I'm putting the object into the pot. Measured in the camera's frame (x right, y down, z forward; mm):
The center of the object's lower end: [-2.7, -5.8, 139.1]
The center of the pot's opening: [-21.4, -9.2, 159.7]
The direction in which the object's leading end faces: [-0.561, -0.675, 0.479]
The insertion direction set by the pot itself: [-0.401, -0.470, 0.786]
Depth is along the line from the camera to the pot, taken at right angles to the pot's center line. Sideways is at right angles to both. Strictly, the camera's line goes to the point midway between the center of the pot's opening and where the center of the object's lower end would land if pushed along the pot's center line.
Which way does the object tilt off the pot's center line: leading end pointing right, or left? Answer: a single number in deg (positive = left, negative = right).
1
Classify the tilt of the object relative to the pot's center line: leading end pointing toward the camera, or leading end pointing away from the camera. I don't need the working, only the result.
toward
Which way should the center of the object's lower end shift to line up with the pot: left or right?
left
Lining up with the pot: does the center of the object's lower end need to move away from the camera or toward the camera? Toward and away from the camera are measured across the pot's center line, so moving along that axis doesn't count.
away
